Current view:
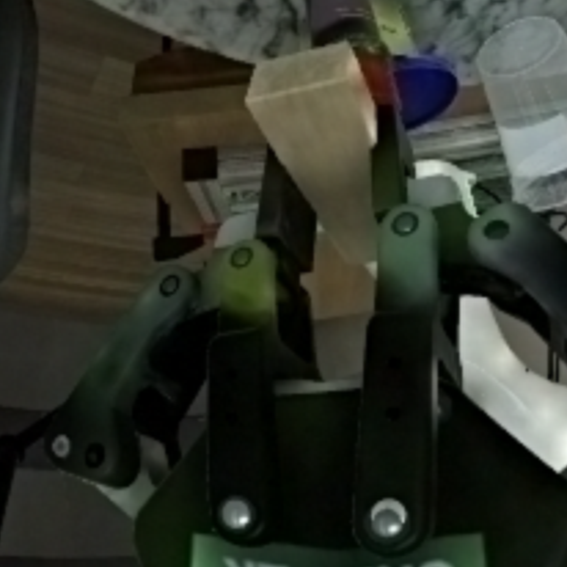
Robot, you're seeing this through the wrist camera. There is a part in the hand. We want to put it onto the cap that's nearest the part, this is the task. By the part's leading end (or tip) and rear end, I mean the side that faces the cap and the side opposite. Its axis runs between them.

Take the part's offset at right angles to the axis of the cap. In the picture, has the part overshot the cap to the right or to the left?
It has overshot to the left.
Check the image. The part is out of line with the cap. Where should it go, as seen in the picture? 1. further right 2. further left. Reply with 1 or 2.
1
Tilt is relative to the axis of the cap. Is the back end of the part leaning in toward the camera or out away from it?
toward
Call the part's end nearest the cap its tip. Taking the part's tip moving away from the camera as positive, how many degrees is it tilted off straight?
17°
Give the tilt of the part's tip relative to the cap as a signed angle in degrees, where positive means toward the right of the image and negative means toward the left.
+9°
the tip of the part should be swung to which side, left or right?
left
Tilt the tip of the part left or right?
Left
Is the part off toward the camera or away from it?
toward
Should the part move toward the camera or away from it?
away
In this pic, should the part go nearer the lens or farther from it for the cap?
Farther
